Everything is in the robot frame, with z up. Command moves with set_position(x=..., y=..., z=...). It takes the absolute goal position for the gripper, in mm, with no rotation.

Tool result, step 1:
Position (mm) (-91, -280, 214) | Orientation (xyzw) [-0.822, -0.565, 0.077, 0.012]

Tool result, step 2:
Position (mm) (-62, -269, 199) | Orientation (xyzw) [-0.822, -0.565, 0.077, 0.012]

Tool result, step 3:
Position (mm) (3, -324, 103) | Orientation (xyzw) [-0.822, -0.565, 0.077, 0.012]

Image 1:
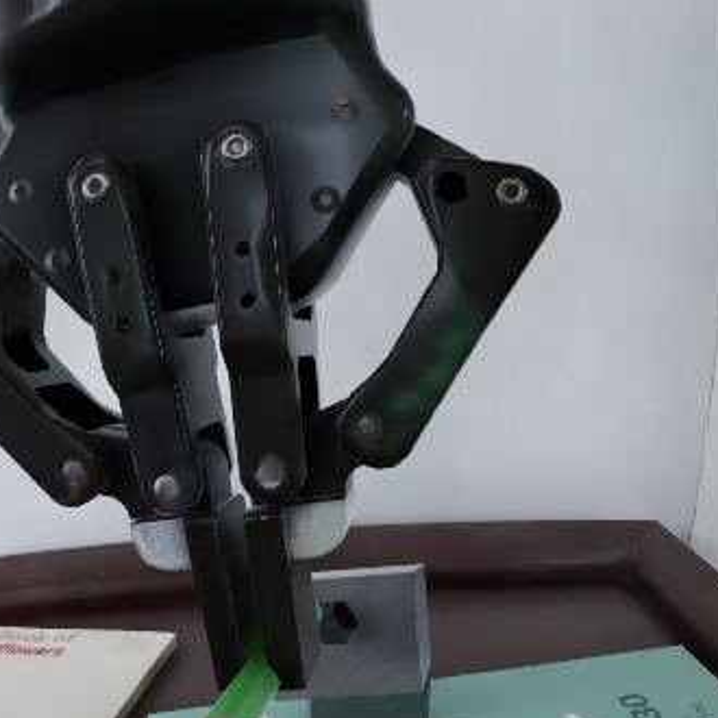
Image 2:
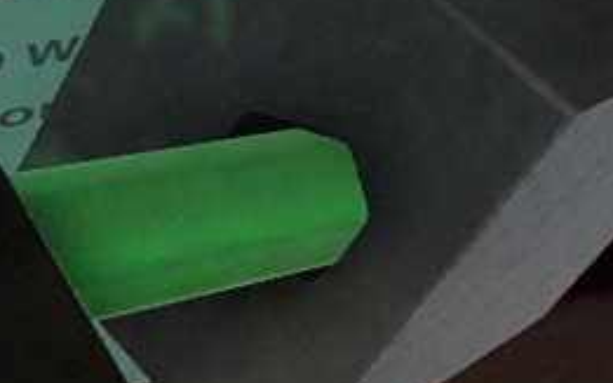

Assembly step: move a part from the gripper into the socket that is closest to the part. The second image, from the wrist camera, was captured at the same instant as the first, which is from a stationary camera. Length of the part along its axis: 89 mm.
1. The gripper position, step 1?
(-91, -280, 214)

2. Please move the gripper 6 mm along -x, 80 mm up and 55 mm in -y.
set_position(x=-3, y=-379, z=183)

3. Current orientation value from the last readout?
[-0.822, -0.565, 0.077, 0.012]
